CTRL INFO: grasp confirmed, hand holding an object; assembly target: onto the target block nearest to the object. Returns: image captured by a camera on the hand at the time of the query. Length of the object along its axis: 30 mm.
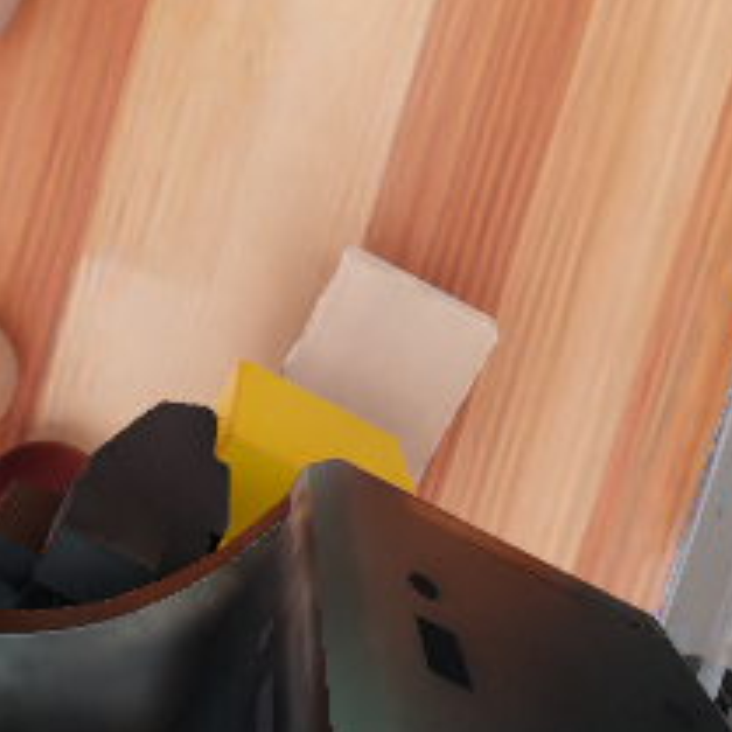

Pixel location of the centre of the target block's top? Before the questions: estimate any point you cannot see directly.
(338, 445)

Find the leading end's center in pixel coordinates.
(275, 474)

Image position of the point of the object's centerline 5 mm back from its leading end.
(275, 489)

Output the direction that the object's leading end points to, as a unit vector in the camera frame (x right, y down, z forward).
[0.06, -0.14, 0.99]

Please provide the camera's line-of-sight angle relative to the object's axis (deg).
25.1°

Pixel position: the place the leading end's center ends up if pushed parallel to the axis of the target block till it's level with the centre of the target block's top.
(285, 446)

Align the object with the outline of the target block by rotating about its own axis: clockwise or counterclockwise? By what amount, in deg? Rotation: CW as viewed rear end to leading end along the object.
Counterclockwise, 0.7°

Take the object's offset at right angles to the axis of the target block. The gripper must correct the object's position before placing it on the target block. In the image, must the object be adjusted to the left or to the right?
To the right

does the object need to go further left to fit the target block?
no

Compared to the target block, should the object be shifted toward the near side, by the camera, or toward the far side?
Toward the near side, 2.8 mm.

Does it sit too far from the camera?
Yes.
